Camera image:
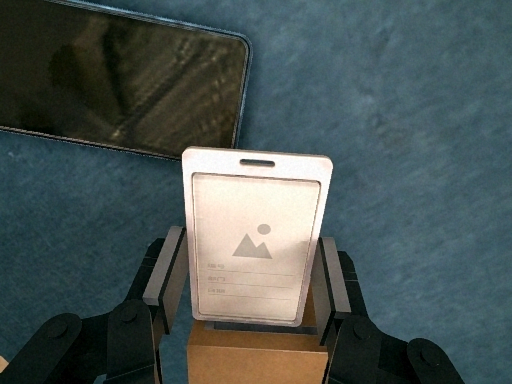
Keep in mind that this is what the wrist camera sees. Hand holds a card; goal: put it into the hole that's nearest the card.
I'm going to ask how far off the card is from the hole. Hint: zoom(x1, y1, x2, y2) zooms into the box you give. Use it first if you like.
zoom(100, 84, 400, 384)
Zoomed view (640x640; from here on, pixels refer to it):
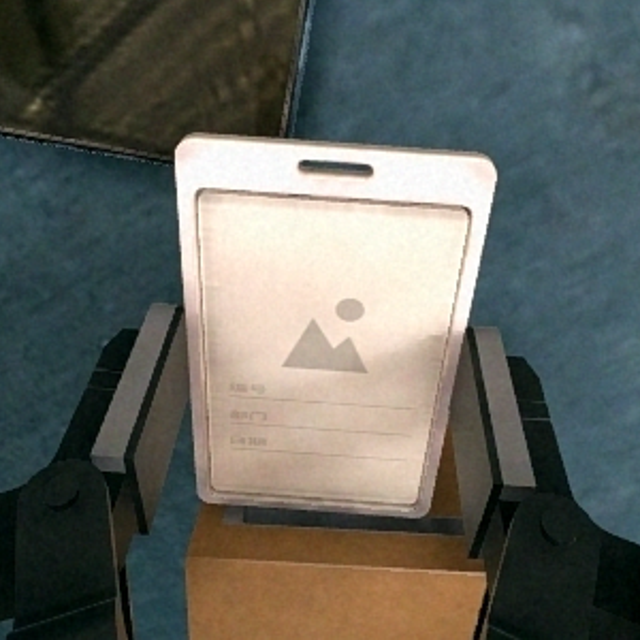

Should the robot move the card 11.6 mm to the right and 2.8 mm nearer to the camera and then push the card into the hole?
No. Swing the card's rear end 9° further from the camera, pivoting on its leading end. Then make that move, and guide it straight in.

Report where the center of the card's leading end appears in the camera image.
(313, 504)

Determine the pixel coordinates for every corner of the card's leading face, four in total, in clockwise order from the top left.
(204, 488), (422, 504), (424, 520), (201, 504)

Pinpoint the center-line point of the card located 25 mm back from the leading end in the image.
(318, 430)

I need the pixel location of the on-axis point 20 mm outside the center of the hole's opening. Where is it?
(365, 453)

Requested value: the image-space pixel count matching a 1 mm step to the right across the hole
4.2

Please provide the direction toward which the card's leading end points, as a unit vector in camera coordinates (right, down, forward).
[-0.06, 0.87, 0.50]

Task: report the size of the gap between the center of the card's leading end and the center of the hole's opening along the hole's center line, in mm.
1.7 mm

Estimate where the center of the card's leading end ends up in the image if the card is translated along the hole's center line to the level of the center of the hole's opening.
(313, 509)
